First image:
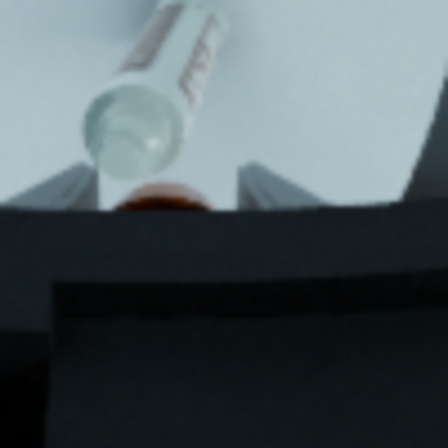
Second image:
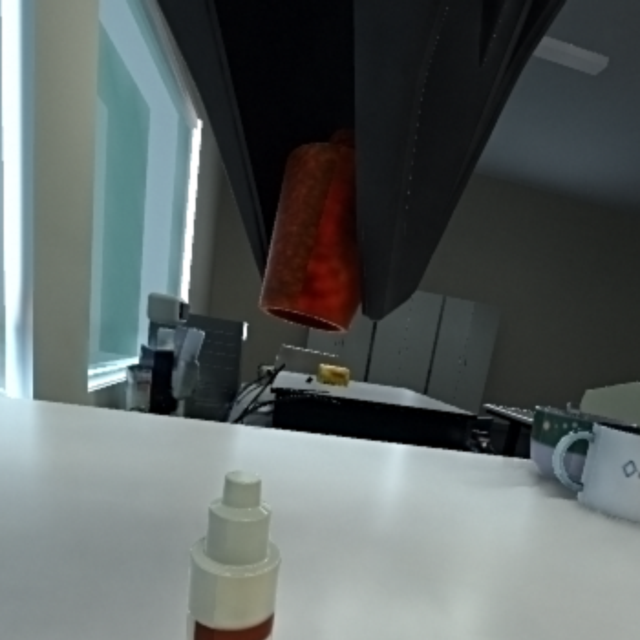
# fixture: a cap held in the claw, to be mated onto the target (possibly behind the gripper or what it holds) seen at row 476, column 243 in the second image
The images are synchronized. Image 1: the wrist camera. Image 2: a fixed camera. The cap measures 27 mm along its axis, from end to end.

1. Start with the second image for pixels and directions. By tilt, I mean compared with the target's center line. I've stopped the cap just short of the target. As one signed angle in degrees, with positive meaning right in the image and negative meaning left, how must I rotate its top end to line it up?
-6.0°

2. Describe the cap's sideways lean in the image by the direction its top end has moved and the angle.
Right, 6.0°

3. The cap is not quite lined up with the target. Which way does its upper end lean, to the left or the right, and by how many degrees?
To the right, 6.0°

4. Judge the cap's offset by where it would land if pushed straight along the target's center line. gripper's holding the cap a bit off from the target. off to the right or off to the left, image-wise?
to the right

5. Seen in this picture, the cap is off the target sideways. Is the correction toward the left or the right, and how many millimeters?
Toward the left, 7.0 mm

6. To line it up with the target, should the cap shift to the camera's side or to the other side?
the other side

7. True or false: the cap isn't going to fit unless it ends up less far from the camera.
False

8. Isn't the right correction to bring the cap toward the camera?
No

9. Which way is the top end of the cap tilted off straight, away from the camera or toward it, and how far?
Away from the camera, 5.0 degrees
